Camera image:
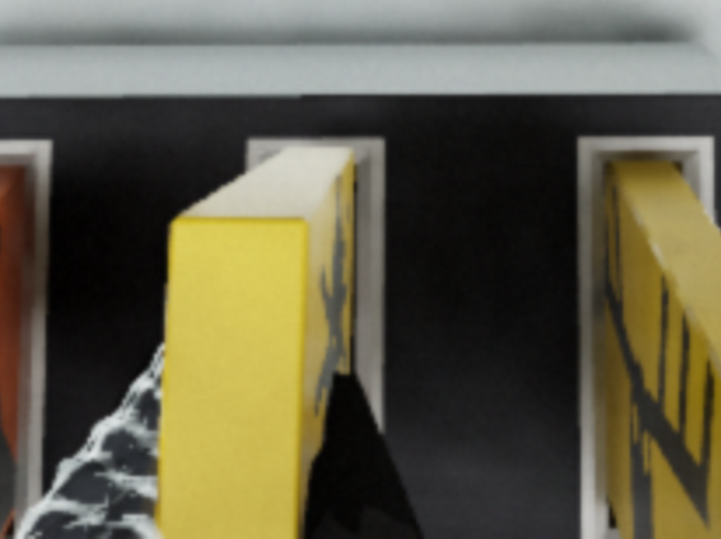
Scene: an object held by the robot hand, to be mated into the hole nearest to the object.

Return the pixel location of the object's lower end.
(314, 330)
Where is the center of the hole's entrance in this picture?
(313, 351)
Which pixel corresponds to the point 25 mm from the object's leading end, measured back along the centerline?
(300, 372)
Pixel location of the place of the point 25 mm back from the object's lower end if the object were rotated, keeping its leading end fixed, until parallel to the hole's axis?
(302, 429)
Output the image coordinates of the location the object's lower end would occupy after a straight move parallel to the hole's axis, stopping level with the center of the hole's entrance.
(317, 312)
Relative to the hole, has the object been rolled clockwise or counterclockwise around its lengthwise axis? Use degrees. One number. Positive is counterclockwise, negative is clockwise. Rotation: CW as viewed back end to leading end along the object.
-1.1
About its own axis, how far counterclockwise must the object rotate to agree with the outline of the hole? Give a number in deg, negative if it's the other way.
1.1
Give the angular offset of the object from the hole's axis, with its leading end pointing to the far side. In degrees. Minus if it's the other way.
10.0
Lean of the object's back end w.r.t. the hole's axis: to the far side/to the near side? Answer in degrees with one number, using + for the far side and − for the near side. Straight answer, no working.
-10.0
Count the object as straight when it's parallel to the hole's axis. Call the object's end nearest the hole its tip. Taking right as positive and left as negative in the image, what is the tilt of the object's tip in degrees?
1.7°
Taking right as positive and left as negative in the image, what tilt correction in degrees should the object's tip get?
-1.7°
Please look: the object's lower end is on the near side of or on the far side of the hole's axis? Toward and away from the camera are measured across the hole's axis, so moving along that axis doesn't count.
Near side
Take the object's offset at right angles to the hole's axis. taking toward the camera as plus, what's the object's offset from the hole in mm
+3.8 mm
